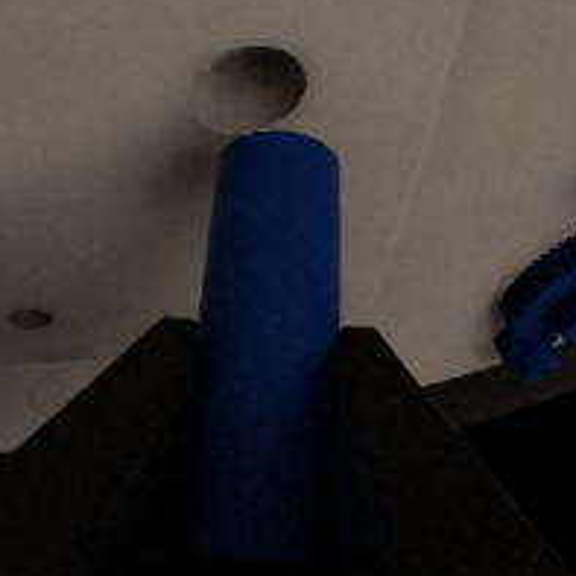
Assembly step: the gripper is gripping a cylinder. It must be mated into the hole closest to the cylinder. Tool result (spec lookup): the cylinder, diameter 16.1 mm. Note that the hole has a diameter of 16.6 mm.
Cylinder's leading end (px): [278, 164]
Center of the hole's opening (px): [248, 93]
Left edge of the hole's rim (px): [190, 109]
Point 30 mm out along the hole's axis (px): [300, 274]
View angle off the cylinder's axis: 56°
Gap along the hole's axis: 12.1 mm
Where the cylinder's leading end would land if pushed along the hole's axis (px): [259, 101]
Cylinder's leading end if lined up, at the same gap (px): [266, 157]
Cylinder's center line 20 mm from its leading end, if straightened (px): [318, 295]

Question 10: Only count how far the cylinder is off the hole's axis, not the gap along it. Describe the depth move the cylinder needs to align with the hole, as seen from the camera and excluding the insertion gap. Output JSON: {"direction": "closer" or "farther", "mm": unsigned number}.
{"direction": "closer", "mm": 2.2}

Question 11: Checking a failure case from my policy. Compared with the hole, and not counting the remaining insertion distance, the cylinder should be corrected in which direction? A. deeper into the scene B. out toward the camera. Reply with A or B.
B

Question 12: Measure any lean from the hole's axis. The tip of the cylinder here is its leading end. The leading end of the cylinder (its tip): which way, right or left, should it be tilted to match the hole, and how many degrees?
Left, 16°

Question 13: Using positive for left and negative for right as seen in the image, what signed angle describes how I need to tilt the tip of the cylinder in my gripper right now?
16°

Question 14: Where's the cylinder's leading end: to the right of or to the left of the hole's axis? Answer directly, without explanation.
Right

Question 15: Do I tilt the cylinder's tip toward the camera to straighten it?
No.
